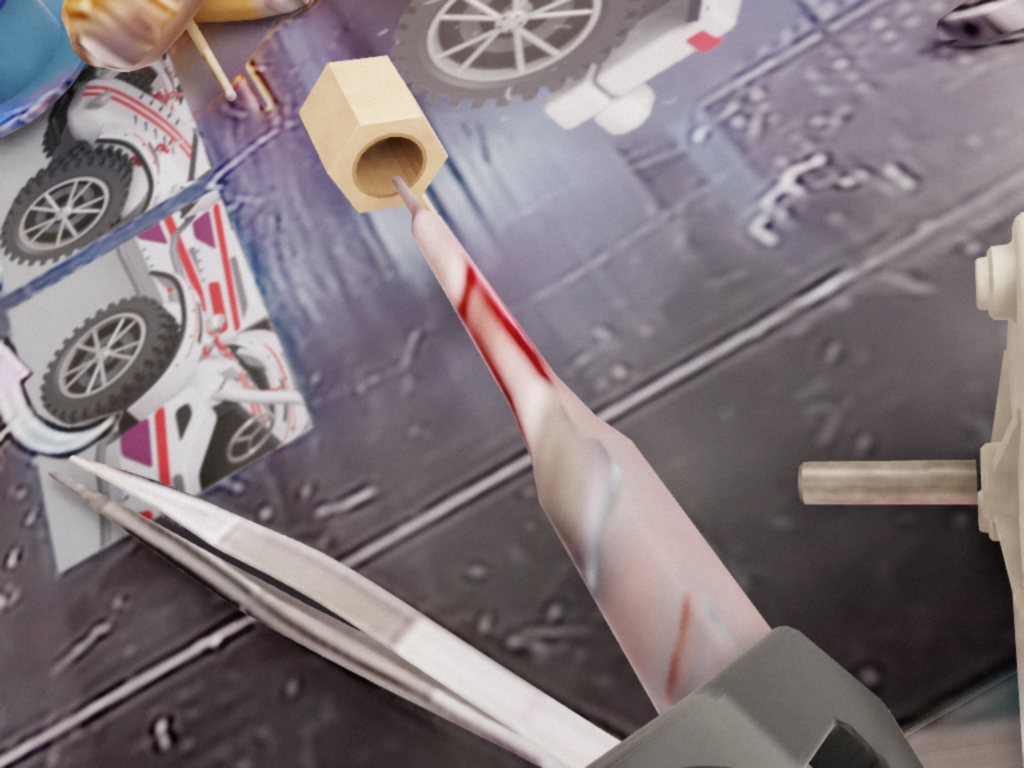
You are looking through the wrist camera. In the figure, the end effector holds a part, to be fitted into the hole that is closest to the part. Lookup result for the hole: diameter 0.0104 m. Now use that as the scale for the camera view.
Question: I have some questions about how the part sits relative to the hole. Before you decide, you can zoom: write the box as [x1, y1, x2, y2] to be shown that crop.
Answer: [290, 70, 510, 290]
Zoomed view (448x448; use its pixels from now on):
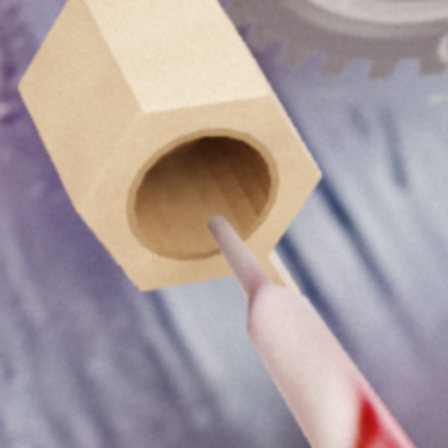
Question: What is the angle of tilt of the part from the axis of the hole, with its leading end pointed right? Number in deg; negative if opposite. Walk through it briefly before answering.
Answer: Leading end at [215, 221]
20 mm back along its center line: [331, 400]
If it were straight, that would be at [310, 399]
The difference has a component of 18.6 px right
At about 14.79 px/mm, that's 18.6 / 14.79 = 1.3 mm
Its back end leans asin(1.3 / 20) = 4° that way, so its leading end points left
Answer: -4
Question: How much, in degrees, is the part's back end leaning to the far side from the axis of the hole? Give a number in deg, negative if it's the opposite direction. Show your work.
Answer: If it were straight, the part would be seen about 42° from end-on
It's seen about 45° from end-on
Its back end leans 45 - 42 = 3° to the far side, so its leading end points to the near side
Answer: 3
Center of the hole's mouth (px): [203, 195]
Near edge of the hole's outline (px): [176, 145]
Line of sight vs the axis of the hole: 41°
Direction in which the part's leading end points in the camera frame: [-0.45, -0.71, 0.55]
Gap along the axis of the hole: 3.0 mm
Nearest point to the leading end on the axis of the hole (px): [216, 220]
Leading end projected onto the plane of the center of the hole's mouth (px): [202, 196]
